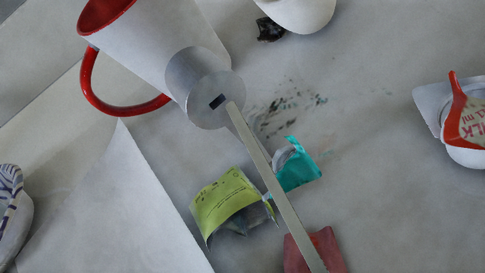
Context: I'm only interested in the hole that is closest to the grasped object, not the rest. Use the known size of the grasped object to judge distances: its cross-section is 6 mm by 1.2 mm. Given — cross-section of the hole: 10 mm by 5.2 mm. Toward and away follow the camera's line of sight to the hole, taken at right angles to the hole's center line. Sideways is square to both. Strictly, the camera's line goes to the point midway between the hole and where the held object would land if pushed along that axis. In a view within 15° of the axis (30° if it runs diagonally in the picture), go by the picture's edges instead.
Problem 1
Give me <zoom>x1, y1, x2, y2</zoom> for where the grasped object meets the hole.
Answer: <zoom>170, 80, 270, 180</zoom>
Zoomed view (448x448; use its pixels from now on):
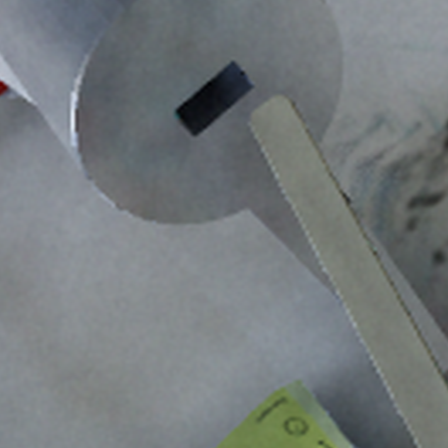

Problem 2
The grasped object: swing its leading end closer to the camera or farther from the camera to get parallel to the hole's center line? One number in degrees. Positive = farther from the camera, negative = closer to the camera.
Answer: 12

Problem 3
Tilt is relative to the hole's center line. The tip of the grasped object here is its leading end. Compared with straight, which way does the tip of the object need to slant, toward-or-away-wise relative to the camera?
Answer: Away from the camera

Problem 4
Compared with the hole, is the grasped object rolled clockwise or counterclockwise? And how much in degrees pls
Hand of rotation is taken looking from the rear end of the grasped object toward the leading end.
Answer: 3° counterclockwise

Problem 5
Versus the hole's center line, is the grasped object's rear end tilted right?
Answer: No

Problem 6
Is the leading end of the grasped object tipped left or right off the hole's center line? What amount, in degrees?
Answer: 11° right

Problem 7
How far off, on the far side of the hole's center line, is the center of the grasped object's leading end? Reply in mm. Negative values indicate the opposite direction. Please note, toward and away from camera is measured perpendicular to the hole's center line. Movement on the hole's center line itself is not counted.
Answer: 3.9

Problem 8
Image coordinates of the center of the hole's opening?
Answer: (214, 99)

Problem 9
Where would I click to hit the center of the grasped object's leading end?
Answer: (266, 104)

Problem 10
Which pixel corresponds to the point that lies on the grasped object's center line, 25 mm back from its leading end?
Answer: (347, 254)

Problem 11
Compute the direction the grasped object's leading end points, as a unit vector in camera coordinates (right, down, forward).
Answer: [-0.39, -0.74, 0.55]

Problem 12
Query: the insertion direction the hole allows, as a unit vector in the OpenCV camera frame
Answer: [-0.46, -0.53, 0.72]

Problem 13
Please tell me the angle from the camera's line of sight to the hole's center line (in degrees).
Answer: 37

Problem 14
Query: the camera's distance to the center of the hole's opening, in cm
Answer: 18.6 cm

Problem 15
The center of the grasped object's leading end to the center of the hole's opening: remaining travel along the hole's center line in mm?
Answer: 2.7 mm

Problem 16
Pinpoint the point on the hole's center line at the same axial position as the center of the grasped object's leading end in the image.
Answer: (223, 109)

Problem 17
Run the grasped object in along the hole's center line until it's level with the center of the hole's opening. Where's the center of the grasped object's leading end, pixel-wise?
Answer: (256, 94)

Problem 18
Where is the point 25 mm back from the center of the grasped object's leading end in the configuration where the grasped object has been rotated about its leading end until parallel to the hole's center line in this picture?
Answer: (362, 206)
